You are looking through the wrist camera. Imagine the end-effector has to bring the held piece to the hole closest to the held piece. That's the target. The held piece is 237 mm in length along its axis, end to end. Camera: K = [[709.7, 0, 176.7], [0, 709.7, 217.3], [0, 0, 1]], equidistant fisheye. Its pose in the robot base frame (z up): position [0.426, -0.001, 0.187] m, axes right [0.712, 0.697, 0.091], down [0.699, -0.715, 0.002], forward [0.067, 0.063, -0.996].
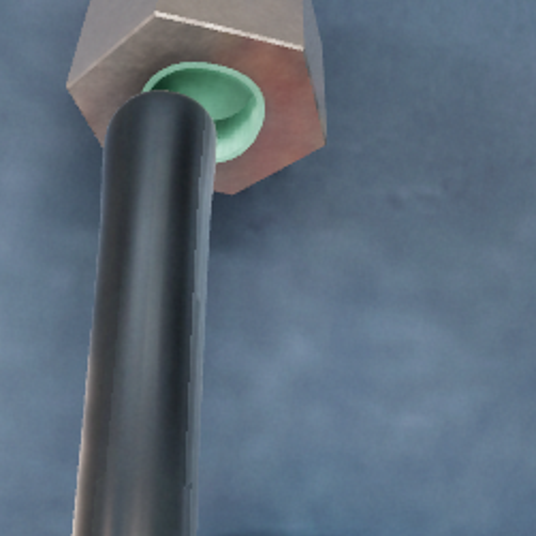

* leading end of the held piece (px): (161, 128)
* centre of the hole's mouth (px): (199, 116)
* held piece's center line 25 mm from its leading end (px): (153, 241)
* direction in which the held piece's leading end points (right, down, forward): [0.04, -0.82, 0.57]
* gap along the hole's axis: 6.5 mm
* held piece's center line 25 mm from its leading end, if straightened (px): (144, 242)
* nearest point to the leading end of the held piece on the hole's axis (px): (196, 142)
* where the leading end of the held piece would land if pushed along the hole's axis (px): (164, 103)

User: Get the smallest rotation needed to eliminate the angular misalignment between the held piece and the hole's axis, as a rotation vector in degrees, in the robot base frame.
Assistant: [2, -1, -3]

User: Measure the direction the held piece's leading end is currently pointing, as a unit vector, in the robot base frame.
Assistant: [-0.51, 0.65, -0.57]

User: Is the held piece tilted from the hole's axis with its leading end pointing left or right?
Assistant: left

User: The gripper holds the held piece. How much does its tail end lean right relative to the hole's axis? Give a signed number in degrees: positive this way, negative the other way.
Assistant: 3.2

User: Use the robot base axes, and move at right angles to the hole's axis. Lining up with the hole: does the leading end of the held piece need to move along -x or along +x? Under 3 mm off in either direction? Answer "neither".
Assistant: +x

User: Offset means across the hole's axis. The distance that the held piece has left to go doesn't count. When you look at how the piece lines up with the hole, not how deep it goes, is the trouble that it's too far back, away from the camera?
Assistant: No
